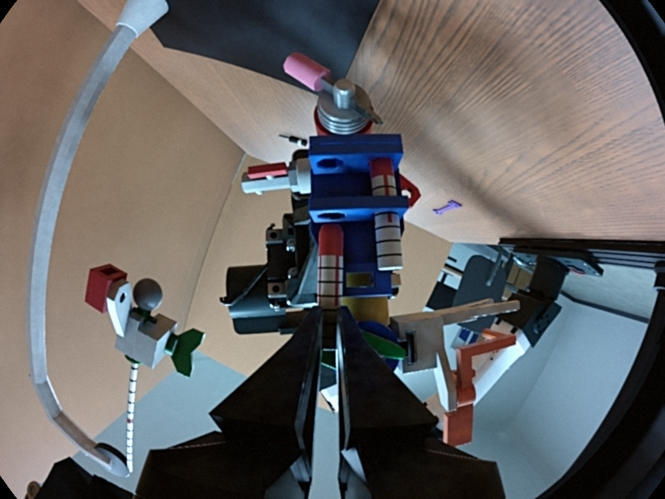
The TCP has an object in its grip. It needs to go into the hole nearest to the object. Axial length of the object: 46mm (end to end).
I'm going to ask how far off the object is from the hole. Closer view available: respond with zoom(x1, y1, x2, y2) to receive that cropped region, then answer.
zoom(280, 180, 410, 310)
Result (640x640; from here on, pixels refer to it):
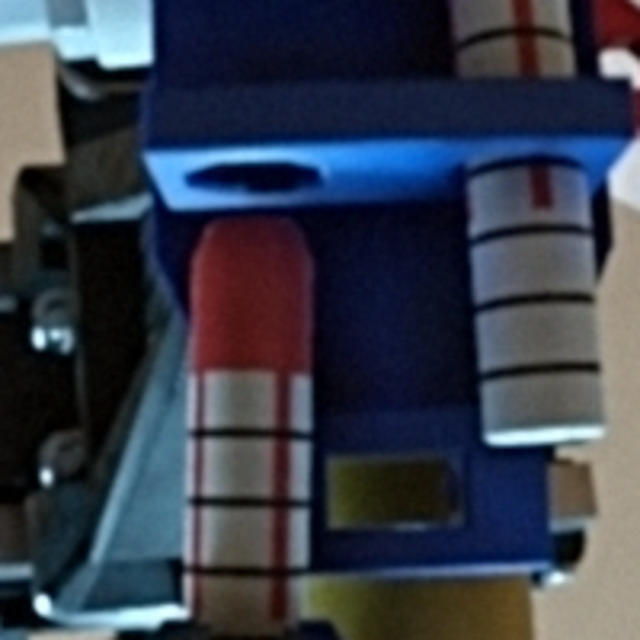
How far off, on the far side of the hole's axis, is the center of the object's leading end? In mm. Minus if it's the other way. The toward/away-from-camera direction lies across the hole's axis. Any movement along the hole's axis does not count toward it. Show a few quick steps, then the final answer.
Leading end at [253, 223], hole at [255, 176]
Gap along the axis ≈ 2.9 mm
Pushed straight in, it lands at [252, 186]
Its miss has a component of 9.3 px away from the camera
Scale that way ≈ 3.1 px/mm
Offset = 9.3 / 3.1 = 3.0 mm
Final answer: +3.0
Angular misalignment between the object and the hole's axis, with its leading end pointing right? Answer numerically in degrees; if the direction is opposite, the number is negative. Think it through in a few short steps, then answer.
Leading end at [253, 223]
30 mm back along its center line: [245, 617]
If it were straight, that would be at [270, 617]
The difference has a component of 24.7 px left
At about 13.37 px/mm, that's 24.7 / 13.37 = 1.8 mm
Its tail end leans asin(1.8 / 30) = 3° that way, so its leading end points right
Final answer: +3
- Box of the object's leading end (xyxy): [203, 211, 304, 233]
